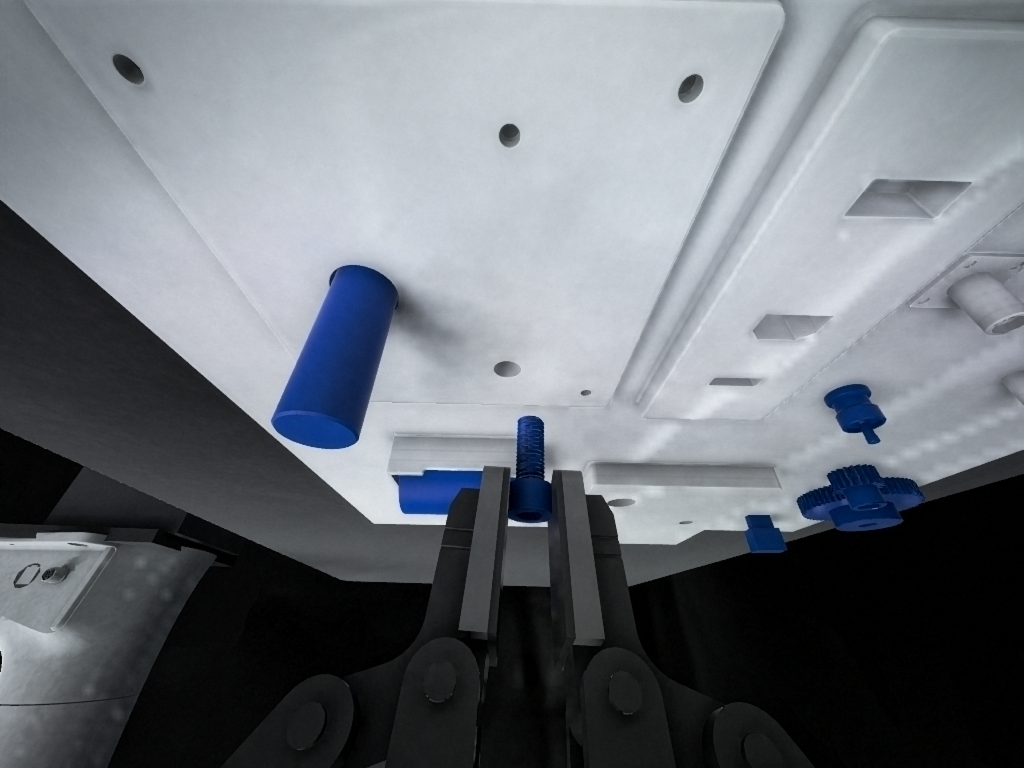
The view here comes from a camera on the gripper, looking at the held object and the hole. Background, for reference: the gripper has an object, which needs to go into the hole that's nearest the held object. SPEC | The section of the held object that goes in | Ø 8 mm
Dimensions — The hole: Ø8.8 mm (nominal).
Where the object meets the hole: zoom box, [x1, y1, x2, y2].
[420, 340, 630, 550]
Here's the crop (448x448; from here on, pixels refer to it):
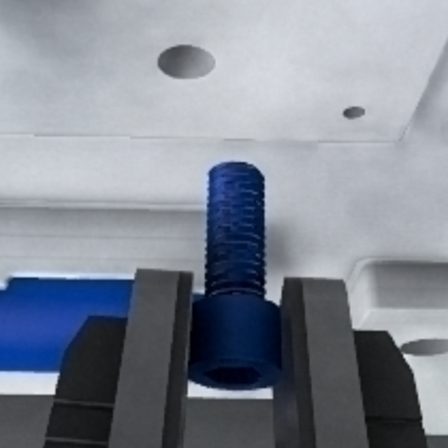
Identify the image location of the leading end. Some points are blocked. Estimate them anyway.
(236, 175)
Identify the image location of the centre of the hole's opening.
(186, 63)
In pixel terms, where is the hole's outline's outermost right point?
(214, 63)
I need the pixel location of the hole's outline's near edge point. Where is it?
(185, 45)
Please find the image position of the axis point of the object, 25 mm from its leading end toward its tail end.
(234, 349)
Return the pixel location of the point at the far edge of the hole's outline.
(187, 80)
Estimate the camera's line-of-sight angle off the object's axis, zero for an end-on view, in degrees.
59°
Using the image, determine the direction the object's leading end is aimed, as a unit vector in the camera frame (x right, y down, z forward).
[0.04, -0.80, 0.60]
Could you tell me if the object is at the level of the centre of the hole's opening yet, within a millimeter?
No
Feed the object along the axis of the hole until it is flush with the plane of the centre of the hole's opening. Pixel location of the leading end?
(234, 63)
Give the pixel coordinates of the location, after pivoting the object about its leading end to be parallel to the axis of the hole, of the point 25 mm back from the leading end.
(239, 352)
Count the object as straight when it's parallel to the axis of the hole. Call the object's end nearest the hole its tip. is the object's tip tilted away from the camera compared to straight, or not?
yes
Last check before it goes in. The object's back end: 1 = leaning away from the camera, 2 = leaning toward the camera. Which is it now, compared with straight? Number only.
2
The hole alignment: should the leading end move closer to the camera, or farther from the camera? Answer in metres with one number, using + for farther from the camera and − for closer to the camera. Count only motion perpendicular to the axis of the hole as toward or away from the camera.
0.000
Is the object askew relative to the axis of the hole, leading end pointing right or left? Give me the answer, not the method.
Right
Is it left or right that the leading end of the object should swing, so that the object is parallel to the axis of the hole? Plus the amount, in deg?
Left, 2°
